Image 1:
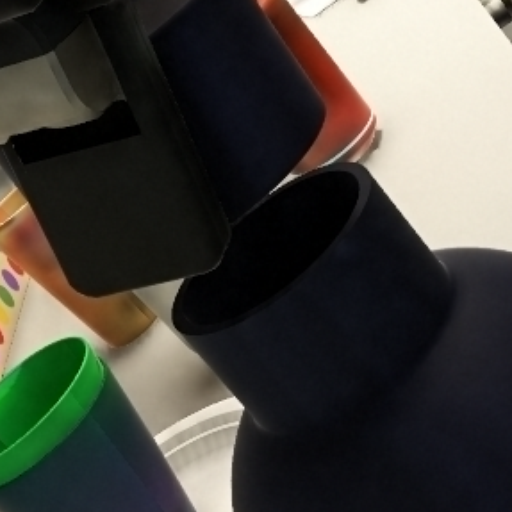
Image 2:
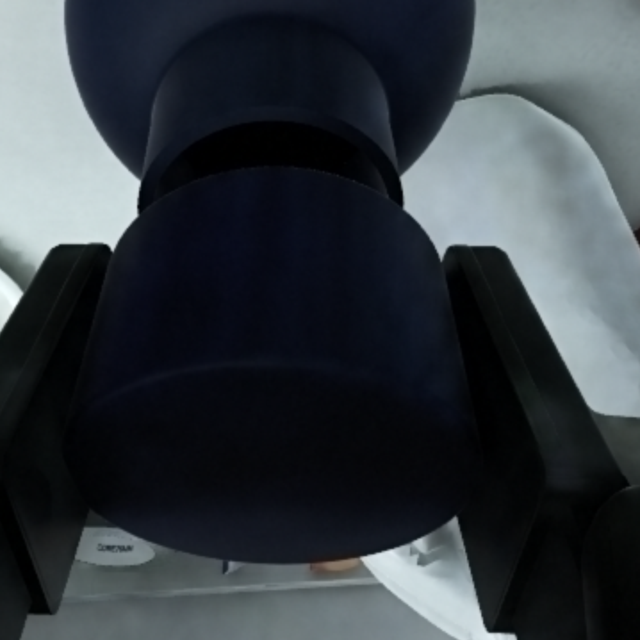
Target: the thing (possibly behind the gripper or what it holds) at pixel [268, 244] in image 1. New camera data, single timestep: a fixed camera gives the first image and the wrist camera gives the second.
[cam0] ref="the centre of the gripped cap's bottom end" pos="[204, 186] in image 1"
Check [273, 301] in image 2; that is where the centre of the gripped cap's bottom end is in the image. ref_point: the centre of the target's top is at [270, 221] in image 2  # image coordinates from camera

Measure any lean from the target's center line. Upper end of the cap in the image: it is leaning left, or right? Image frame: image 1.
right

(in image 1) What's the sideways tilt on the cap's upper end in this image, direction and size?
Right, 3.9°

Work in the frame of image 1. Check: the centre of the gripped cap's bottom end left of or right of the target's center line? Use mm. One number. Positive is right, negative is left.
-1.7

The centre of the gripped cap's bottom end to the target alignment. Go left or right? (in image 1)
right

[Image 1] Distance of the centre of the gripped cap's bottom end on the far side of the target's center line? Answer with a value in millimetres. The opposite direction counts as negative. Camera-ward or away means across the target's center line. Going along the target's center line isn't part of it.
+0.5
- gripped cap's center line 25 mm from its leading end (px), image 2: [268, 478]
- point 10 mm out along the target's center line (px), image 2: [270, 275]
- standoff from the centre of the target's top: 12.9 mm
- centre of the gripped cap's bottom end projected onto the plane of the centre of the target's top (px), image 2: [272, 230]
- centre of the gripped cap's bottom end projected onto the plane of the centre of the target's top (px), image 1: [258, 251]

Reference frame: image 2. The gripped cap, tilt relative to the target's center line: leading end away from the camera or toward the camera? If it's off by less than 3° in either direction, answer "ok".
away

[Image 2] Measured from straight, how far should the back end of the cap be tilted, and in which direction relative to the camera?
3.7°, away from the camera
